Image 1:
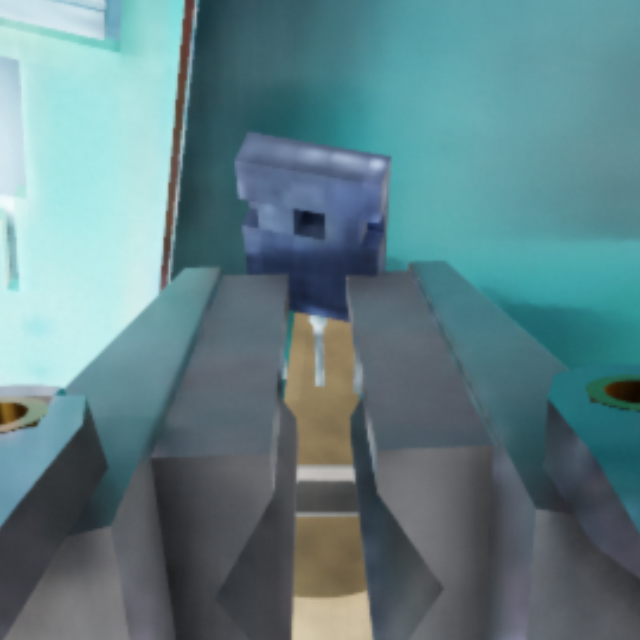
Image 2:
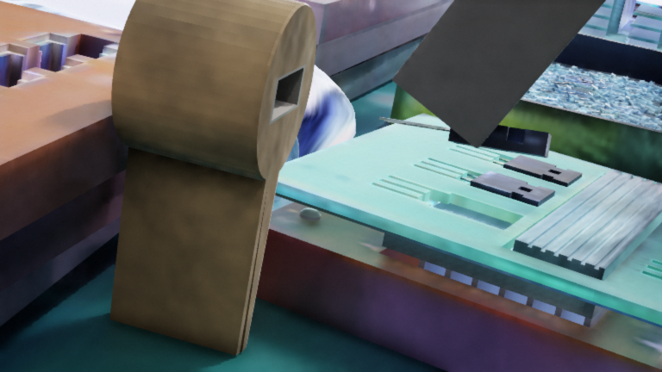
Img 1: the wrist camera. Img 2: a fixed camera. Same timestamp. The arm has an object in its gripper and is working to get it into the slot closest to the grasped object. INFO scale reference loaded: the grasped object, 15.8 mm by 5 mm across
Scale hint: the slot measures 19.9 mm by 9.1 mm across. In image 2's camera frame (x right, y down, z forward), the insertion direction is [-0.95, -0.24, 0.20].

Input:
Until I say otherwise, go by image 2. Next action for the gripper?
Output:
Swing the object's back end 4 degrees down in the image, pivoting on its leading end. Twist it 14 degrees counterclockwise, as seen from its back end. Then guide it straight in.

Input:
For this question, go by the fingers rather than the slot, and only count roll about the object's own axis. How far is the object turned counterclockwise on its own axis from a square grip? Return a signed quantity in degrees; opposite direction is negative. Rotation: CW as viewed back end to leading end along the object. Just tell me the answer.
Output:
-16
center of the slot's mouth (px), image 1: (320, 490)
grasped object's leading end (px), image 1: (320, 385)
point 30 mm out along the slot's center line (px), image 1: (317, 350)
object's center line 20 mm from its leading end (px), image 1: (316, 277)
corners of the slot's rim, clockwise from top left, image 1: (259, 468), (382, 468), (384, 512), (256, 513)
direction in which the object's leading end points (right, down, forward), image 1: [-0.03, 0.53, 0.85]
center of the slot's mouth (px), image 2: (288, 93)
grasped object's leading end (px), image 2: (384, 119)
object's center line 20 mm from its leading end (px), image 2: (472, 133)
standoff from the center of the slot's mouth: 22.8 mm
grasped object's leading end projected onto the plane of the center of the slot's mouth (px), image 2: (287, 96)
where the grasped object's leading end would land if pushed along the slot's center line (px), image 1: (322, 486)
